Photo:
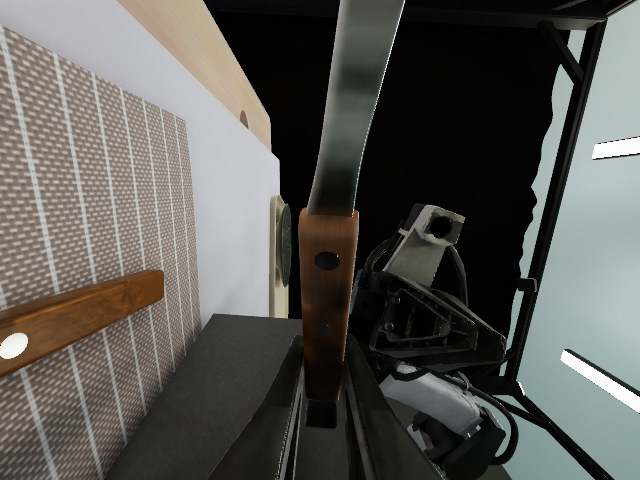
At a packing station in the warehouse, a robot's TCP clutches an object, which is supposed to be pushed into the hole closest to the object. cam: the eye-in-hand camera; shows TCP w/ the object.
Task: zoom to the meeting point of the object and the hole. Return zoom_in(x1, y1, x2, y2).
zoom_in(220, 280, 390, 450)
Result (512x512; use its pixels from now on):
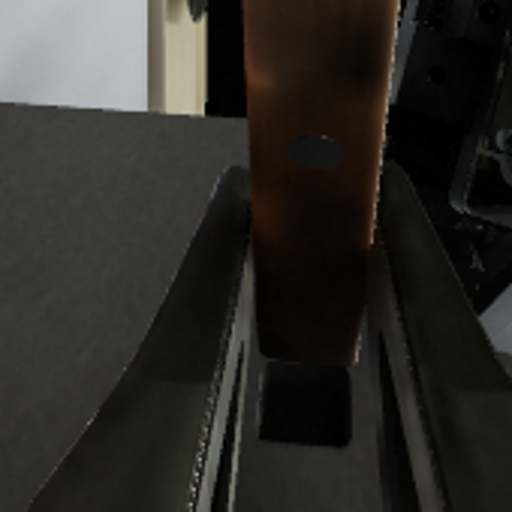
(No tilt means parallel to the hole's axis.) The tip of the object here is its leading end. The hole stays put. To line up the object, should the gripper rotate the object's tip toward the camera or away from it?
Rotate the tip 12° toward the camera.
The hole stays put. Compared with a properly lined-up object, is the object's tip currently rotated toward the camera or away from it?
The tip is rotated 12° away from the camera.
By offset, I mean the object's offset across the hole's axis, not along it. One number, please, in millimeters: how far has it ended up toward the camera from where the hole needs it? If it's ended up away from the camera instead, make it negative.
-0.7 mm
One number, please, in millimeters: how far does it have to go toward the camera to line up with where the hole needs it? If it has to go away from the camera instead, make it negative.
+0.7 mm
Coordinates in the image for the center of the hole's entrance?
x=304, y=402
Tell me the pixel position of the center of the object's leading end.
x=309, y=328
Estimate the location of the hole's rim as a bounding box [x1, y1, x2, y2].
[253, 360, 351, 448]
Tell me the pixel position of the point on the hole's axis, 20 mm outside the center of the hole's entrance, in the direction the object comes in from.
x=308, y=329
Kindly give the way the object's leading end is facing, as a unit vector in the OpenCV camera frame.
[-0.02, 0.78, 0.62]
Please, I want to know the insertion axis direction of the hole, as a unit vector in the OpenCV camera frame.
[-0.03, 0.90, 0.44]
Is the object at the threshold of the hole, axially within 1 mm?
No
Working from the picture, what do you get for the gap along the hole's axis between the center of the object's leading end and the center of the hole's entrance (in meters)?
0.0189 m
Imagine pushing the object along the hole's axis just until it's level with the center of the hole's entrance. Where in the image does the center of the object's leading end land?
x=305, y=397
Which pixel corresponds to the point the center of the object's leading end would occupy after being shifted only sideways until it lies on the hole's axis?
x=308, y=333
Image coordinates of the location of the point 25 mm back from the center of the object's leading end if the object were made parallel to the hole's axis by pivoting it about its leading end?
x=315, y=218
